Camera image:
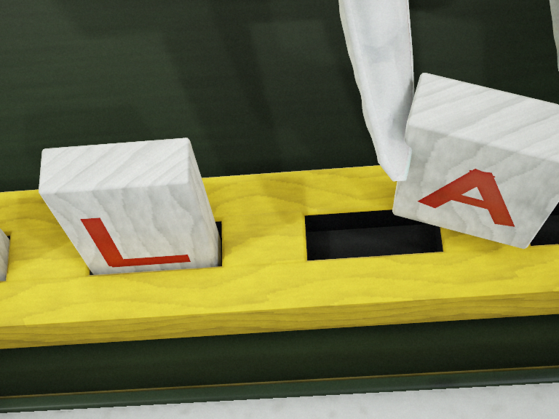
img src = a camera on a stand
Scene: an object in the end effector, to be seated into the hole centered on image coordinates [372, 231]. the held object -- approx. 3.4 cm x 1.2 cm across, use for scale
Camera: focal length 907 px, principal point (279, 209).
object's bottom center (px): (463, 210)
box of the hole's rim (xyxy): [303, 202, 445, 260]
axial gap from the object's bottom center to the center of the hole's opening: 12 mm
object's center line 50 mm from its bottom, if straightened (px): (490, 98)
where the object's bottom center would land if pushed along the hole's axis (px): (458, 231)
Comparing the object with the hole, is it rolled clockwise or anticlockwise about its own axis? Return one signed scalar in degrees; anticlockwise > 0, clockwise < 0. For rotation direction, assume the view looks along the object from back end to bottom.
-20
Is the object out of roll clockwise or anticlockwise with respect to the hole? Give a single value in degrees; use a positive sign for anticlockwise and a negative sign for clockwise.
-20
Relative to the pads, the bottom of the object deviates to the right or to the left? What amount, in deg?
0 deg
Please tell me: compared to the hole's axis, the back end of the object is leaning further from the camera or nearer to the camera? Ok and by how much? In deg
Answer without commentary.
nearer, 8 deg
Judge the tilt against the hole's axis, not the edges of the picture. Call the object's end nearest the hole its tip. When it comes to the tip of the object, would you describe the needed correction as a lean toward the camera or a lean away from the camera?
Toward
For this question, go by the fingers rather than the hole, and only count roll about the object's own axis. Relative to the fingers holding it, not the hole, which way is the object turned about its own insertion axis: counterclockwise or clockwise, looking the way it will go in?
Clockwise
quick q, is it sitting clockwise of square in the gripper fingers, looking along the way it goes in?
yes
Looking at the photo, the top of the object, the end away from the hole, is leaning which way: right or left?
right
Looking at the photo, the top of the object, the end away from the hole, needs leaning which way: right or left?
left
